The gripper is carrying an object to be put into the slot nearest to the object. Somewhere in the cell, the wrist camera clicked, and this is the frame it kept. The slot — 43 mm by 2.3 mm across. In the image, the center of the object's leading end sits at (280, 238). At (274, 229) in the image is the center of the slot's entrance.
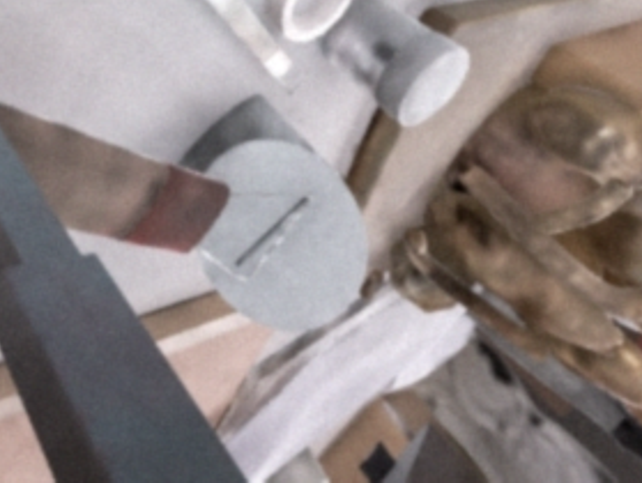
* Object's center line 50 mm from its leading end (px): (199, 215)
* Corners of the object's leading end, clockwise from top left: (312, 195), (314, 197), (248, 281), (247, 279)
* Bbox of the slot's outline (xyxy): [236, 193, 312, 265]
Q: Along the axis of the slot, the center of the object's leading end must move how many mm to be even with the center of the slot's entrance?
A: Can't tell exactly when looking along the axis: probably 7 to 33 mm. A side view would settle it.
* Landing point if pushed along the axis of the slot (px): (283, 231)
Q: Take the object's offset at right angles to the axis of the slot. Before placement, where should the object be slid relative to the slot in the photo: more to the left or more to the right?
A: It should be slid more to the left.
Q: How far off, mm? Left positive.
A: -3.4 mm
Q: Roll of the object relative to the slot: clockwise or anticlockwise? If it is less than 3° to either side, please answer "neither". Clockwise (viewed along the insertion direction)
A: Anticlockwise
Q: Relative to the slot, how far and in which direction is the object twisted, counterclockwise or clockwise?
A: It's twisted 6° counterclockwise.
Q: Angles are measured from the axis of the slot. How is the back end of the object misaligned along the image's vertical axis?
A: Tilted up
